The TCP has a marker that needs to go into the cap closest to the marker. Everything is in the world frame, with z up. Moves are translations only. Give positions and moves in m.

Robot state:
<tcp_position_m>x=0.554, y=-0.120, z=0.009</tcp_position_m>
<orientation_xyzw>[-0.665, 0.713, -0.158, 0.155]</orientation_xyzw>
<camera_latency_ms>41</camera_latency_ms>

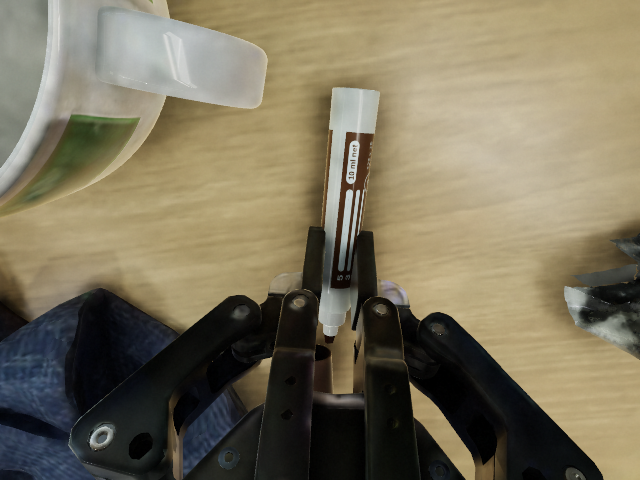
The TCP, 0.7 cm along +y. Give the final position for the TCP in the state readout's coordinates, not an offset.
x=0.554, y=-0.113, z=0.009
